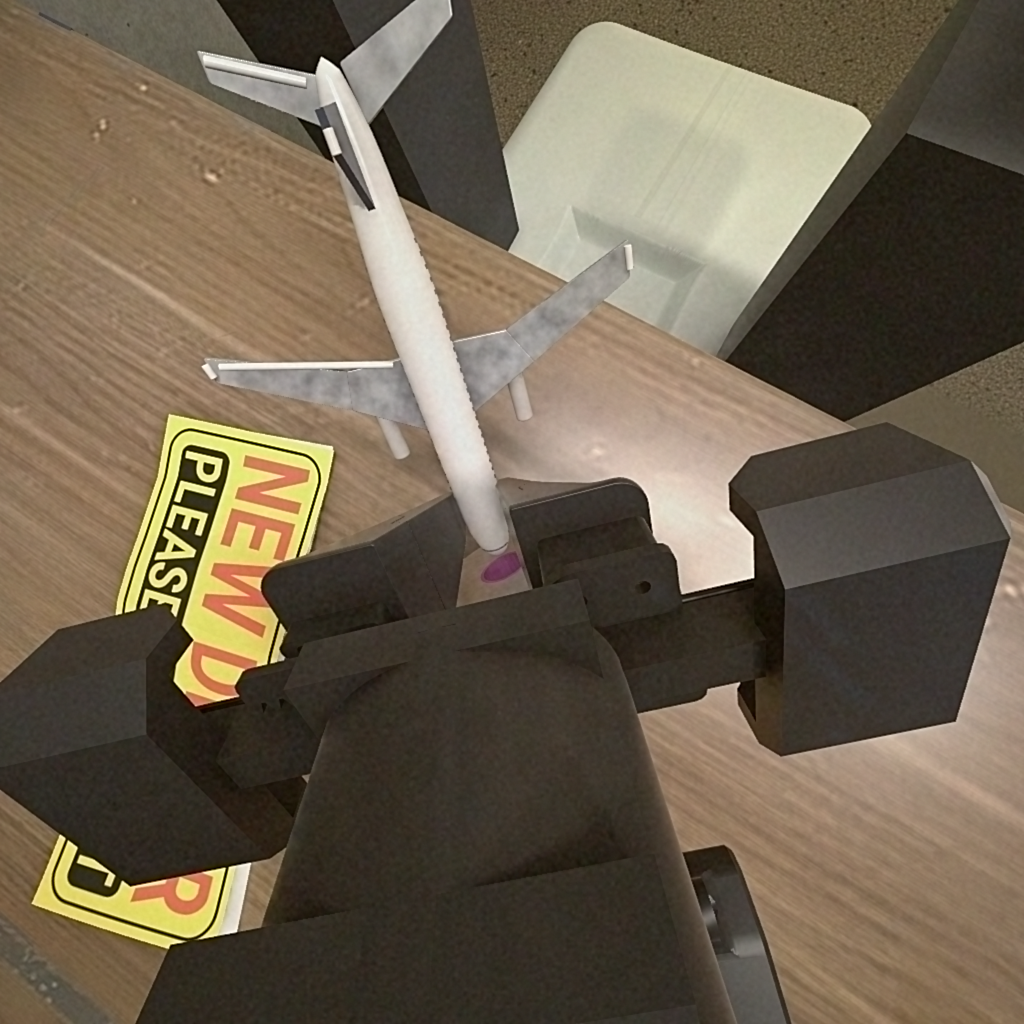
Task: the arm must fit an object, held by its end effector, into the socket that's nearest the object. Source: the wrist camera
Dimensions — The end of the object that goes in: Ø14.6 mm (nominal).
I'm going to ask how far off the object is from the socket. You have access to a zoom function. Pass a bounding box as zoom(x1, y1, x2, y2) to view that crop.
zoom(390, 440, 580, 630)
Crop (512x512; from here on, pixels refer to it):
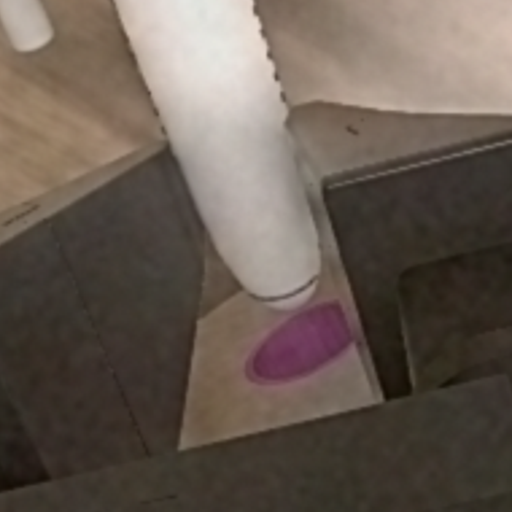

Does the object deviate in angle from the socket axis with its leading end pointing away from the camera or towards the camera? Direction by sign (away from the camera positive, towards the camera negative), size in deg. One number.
17

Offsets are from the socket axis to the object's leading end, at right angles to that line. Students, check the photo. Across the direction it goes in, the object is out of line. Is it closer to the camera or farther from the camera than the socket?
Farther

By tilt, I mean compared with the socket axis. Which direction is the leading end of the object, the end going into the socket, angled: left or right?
left
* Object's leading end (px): [293, 303]
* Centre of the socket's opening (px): [308, 340]
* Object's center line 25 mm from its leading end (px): [241, 165]
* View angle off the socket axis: 65 degrees
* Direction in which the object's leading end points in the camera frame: [0.25, 0.77, 0.58]
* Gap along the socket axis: 4.1 mm
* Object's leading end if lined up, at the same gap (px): [296, 316]
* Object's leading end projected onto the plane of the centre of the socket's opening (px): [305, 327]
